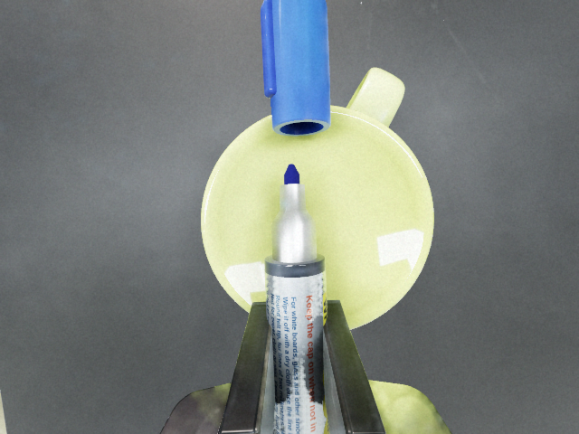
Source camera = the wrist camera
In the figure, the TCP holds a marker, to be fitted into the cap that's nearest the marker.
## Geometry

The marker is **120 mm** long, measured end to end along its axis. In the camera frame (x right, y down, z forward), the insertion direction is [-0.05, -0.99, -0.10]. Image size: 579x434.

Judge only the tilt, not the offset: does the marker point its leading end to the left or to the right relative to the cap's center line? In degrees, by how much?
0.8 deg right
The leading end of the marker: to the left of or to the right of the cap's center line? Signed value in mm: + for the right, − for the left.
-3
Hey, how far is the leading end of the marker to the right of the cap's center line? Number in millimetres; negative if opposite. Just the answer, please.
-3
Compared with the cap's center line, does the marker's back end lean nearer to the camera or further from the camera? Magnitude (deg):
3.3 deg nearer
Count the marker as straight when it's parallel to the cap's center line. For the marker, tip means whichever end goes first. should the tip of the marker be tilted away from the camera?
no
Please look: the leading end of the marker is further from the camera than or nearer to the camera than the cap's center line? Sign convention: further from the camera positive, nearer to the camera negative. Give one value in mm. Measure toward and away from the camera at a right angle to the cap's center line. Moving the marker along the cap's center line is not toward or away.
-4
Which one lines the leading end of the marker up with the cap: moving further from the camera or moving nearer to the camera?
Further
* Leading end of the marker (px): (291, 163)
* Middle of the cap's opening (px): (301, 128)
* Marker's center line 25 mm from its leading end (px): (294, 249)
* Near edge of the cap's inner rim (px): (301, 121)
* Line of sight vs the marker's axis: 79.2 deg
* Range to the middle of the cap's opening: 7.4 cm
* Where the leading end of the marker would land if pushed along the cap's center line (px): (289, 125)
